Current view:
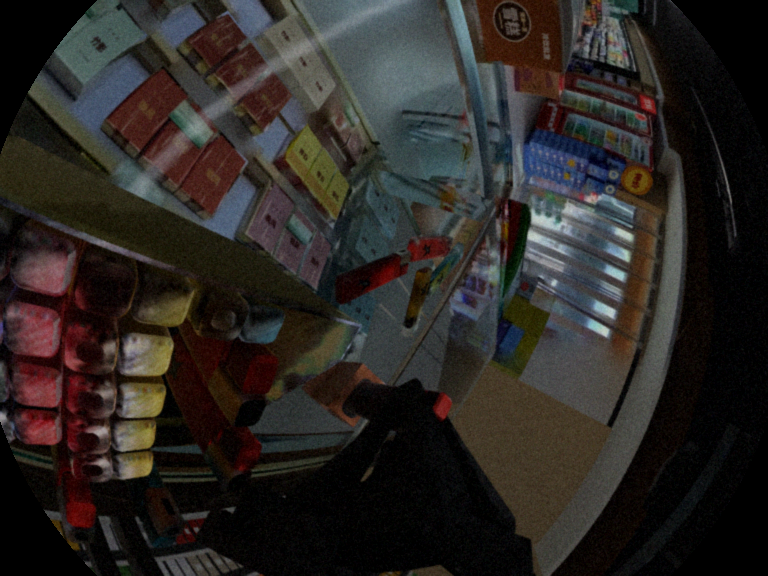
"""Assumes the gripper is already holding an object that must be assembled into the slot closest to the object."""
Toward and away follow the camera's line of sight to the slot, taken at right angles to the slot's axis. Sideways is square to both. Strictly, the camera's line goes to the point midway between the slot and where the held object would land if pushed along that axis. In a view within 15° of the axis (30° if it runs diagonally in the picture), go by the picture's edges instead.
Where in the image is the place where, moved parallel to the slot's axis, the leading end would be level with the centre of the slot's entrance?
(350, 394)
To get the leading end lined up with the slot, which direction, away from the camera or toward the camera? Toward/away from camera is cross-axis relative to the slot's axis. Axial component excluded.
away
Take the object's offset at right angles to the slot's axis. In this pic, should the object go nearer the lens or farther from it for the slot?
Farther
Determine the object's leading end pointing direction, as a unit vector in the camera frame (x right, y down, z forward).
[-0.50, 0.21, 0.84]
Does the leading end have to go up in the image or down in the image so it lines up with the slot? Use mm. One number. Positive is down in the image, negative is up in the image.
1
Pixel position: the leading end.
(356, 396)
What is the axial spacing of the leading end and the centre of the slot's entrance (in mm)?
10
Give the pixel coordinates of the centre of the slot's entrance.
(359, 398)
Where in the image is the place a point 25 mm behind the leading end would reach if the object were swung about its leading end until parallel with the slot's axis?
(375, 402)
